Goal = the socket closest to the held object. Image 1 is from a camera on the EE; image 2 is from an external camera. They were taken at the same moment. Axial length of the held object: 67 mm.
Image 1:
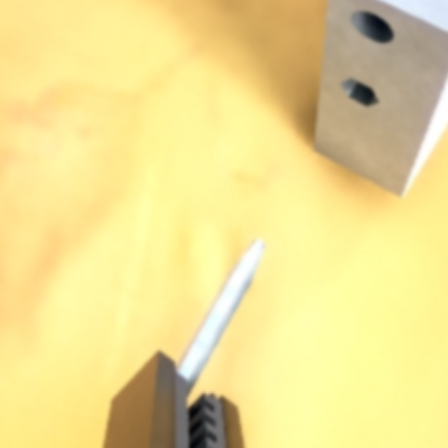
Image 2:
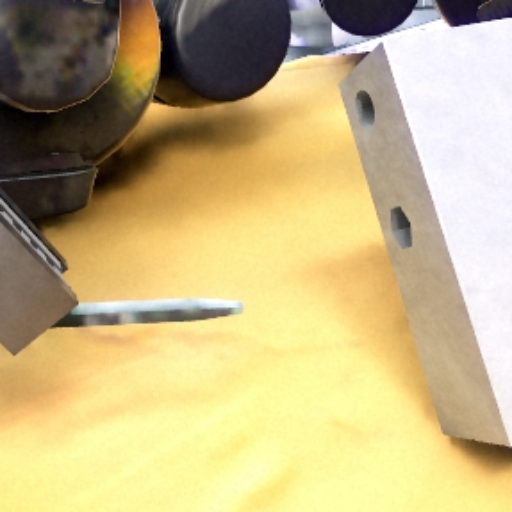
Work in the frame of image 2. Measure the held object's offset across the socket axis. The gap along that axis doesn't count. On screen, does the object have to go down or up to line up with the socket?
Up
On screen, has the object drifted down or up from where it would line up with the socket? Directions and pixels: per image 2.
Down
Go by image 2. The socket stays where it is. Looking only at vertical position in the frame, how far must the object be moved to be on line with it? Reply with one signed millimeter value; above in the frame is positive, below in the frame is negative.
+7 mm
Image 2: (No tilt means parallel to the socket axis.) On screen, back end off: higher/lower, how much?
Higher, 10°
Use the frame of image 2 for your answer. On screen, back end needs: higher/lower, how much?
Lower, 10°
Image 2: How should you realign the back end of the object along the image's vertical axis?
Tilt it down
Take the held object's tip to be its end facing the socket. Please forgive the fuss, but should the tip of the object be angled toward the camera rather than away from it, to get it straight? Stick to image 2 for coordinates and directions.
Yes
